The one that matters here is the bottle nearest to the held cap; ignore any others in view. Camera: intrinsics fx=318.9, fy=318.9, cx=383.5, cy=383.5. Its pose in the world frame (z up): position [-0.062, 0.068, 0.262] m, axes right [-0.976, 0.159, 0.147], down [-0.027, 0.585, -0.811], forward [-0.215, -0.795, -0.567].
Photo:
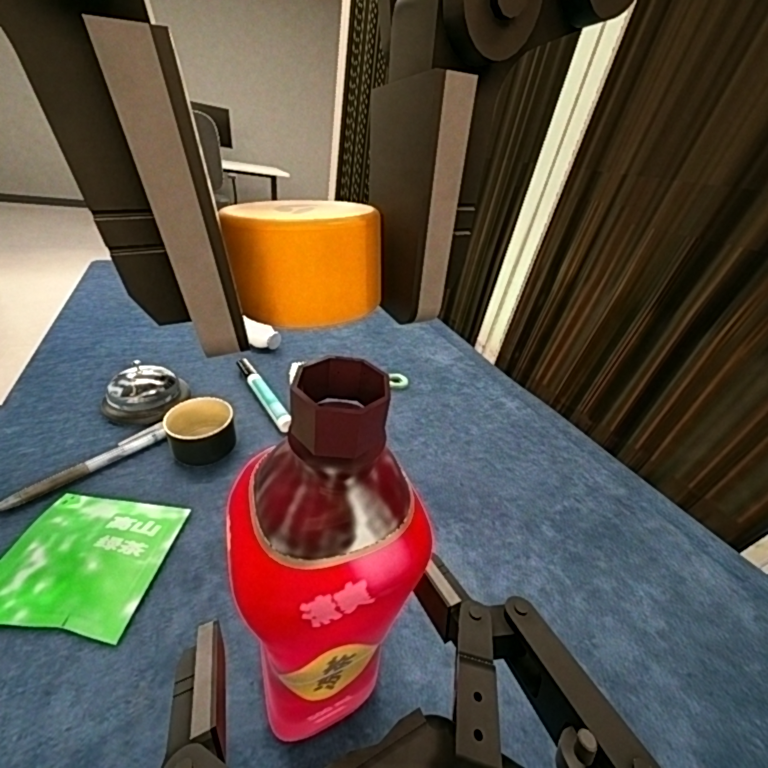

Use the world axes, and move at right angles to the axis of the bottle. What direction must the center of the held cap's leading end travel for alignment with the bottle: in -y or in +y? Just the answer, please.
+y
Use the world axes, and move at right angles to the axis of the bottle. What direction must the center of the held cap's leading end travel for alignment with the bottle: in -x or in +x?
-x
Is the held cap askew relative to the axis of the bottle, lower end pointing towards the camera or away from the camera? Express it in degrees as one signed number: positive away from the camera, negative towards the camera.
-1
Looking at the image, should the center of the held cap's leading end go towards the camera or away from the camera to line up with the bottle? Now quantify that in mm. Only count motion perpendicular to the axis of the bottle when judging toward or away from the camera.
towards, 5.3 mm
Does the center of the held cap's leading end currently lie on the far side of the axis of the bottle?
yes
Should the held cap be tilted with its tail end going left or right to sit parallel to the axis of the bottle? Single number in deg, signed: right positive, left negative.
7
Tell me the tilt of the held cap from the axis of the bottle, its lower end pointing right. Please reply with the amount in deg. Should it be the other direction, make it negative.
7
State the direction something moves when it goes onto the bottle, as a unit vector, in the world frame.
[0.00, 0.00, -1.00]
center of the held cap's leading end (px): (311, 299)
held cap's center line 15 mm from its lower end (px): (303, 224)
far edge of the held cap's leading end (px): (315, 278)
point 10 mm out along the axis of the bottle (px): (346, 344)
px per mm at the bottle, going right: 4.1
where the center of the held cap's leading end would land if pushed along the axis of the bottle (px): (310, 367)
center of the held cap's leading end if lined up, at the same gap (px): (349, 312)
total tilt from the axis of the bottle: 7°
